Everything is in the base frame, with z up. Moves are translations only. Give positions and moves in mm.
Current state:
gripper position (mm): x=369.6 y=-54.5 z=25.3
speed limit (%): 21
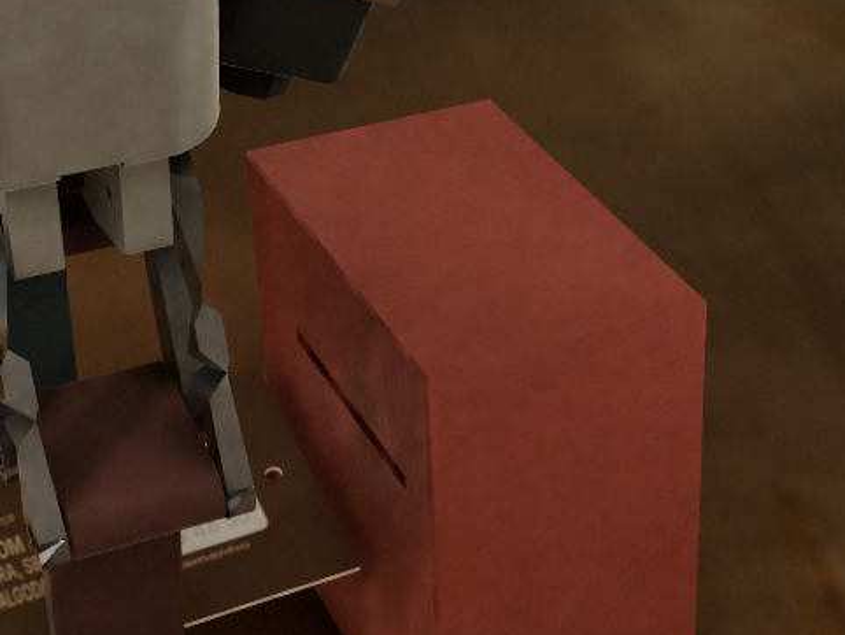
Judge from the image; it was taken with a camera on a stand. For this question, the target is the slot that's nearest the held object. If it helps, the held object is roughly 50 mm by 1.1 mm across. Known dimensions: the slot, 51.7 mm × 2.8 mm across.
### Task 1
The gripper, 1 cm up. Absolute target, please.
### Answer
x=369.6 y=-54.5 z=35.3

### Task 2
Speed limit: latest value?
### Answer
21%
